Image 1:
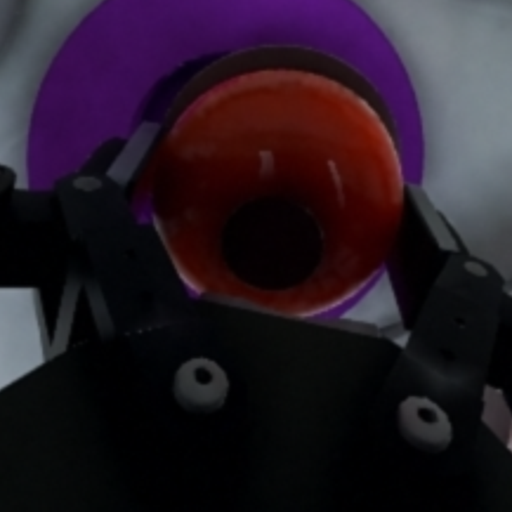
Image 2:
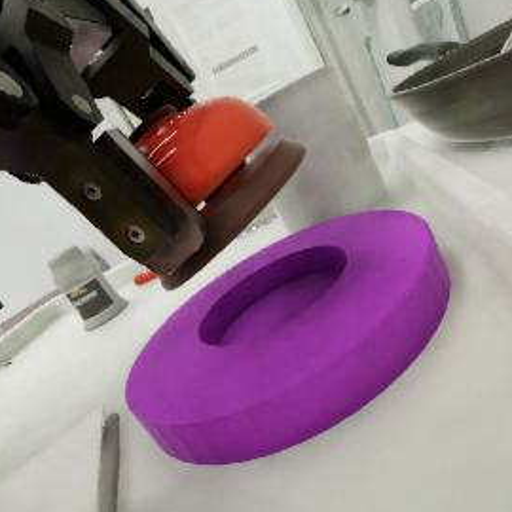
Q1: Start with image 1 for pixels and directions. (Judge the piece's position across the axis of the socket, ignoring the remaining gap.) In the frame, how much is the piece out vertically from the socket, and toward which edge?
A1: 4.8 mm, toward the top edge
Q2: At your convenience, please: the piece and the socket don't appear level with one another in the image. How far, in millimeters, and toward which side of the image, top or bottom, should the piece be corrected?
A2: Toward the bottom, 4.8 mm
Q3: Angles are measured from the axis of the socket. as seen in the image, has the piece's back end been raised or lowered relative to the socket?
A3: it's been lowered.
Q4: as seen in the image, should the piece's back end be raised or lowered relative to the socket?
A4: it should be raised.
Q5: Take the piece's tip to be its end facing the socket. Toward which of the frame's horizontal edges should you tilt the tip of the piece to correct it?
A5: Toward the bottom edge
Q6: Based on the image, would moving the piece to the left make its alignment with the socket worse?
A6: No
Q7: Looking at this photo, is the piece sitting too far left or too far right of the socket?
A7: It's sitting too far right.
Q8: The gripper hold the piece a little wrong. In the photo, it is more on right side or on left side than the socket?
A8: Right side
